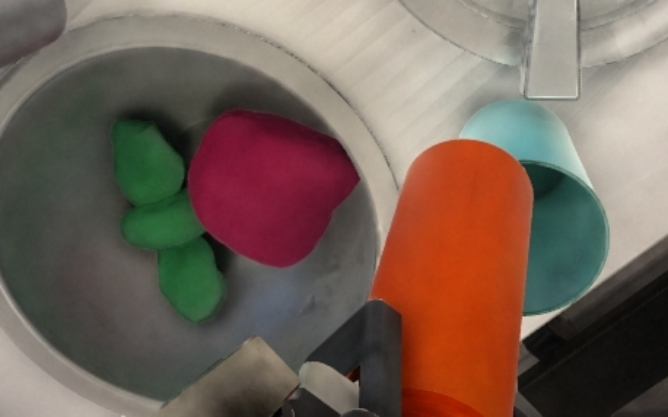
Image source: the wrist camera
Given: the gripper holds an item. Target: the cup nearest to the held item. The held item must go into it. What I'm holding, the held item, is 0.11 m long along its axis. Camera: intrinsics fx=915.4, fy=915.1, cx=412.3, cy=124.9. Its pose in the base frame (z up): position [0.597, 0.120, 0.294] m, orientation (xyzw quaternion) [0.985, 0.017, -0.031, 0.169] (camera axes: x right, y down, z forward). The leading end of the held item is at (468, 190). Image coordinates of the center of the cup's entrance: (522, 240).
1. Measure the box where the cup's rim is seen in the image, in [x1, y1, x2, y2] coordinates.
[440, 165, 605, 312]

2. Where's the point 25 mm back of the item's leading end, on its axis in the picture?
(456, 252)

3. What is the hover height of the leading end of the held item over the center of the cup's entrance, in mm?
6.0

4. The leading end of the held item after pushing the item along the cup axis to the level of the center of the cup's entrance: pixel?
(469, 181)

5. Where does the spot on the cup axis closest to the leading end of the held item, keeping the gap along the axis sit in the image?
(523, 251)

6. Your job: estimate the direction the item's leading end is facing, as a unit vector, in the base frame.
[0.10, 0.24, -0.97]

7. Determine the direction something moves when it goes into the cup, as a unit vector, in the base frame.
[0.00, 0.00, -1.00]

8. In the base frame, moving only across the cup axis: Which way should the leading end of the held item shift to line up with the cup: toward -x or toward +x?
+x

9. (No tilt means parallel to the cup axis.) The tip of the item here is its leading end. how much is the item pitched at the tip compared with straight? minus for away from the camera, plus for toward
+13°

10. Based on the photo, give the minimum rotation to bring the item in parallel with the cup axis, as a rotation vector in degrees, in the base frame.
[-14, 6, 0]

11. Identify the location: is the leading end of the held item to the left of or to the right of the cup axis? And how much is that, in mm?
13.6 mm left

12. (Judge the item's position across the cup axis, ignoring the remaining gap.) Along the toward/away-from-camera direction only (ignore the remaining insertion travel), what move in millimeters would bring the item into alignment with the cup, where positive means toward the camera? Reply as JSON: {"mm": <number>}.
{"mm": -18.2}

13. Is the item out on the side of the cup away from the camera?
No

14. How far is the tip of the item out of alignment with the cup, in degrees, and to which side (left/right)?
7 degrees, right

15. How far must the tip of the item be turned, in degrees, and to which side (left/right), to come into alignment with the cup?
7 degrees, left
